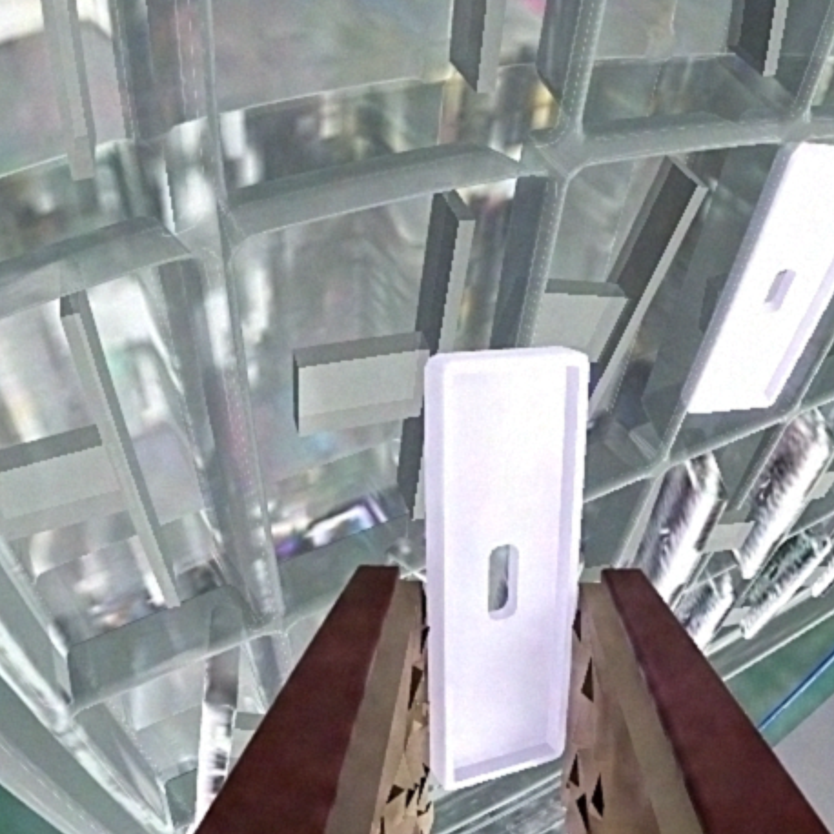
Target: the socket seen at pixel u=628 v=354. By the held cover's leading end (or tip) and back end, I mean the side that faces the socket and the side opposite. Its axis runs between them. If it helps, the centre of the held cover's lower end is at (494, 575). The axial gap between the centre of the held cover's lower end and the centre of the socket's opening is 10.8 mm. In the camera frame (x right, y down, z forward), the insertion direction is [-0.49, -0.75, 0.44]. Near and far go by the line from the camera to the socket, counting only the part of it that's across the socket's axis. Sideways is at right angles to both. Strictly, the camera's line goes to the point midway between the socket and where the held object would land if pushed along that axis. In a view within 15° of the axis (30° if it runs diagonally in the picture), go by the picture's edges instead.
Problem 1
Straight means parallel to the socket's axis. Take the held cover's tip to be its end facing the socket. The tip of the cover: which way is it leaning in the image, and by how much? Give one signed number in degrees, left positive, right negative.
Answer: 15°
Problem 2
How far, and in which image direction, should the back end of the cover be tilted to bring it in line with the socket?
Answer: 15° to the left
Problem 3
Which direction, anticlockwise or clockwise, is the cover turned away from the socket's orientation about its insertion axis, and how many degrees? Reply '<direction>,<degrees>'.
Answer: clockwise,11
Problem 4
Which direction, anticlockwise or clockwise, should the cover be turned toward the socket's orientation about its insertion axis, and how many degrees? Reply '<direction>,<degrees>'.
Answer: anticlockwise,11
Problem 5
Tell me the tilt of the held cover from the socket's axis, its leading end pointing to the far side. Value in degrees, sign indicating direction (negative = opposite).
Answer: +29
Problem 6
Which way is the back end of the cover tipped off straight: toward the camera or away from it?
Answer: The back end is tipped toward the camera.
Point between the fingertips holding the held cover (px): (497, 697)
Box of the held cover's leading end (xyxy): [421, 344, 568, 774]
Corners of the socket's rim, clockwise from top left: (574, 170), (786, 144), (656, 464), (496, 530)
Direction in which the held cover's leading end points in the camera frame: [-0.44, -0.35, 0.83]
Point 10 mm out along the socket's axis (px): (697, 433)
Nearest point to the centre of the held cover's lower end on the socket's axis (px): (703, 439)
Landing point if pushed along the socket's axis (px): (431, 478)
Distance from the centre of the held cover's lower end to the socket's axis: 20 mm
